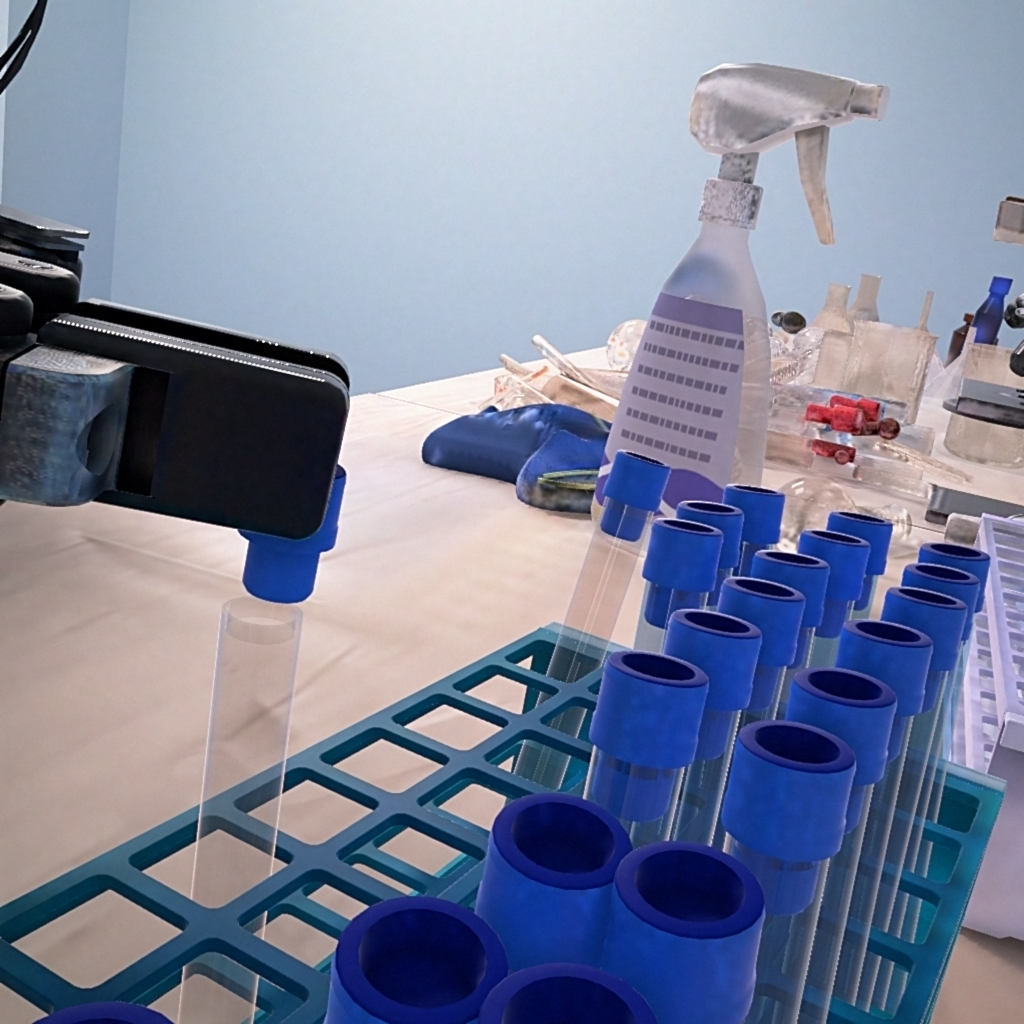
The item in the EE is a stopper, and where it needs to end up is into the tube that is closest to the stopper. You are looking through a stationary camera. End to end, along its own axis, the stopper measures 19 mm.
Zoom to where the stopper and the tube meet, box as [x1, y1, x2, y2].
[190, 500, 350, 660]
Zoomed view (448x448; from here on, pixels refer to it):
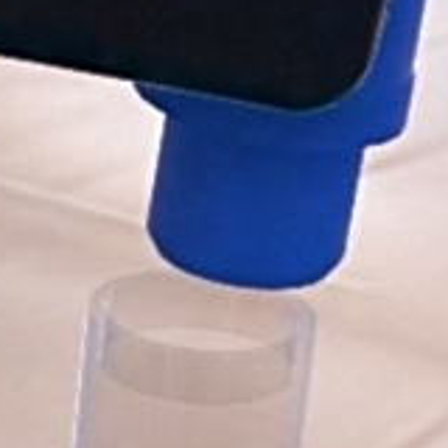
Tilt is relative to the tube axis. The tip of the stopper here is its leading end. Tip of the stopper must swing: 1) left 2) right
2
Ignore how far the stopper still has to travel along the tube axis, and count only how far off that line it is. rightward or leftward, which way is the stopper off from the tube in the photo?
rightward
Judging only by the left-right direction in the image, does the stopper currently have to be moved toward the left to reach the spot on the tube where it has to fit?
Yes
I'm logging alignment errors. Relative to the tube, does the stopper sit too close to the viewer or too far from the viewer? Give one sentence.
It sits too close to the viewer.
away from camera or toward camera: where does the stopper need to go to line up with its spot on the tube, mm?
away from camera, 3.4 mm
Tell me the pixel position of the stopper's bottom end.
[243, 255]
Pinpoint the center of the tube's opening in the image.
[203, 313]
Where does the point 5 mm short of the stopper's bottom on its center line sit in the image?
[259, 163]
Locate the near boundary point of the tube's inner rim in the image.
[199, 350]
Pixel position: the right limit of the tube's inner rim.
[301, 321]
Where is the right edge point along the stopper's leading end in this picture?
[342, 270]
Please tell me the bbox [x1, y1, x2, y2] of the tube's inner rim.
[105, 277, 300, 350]
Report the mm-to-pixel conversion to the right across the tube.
19.8
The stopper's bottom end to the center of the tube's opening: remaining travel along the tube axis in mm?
4.6 mm
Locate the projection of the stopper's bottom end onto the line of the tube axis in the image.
[212, 229]
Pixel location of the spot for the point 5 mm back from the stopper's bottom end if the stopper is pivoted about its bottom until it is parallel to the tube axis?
[253, 162]
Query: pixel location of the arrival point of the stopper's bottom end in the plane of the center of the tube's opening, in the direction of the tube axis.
[233, 340]
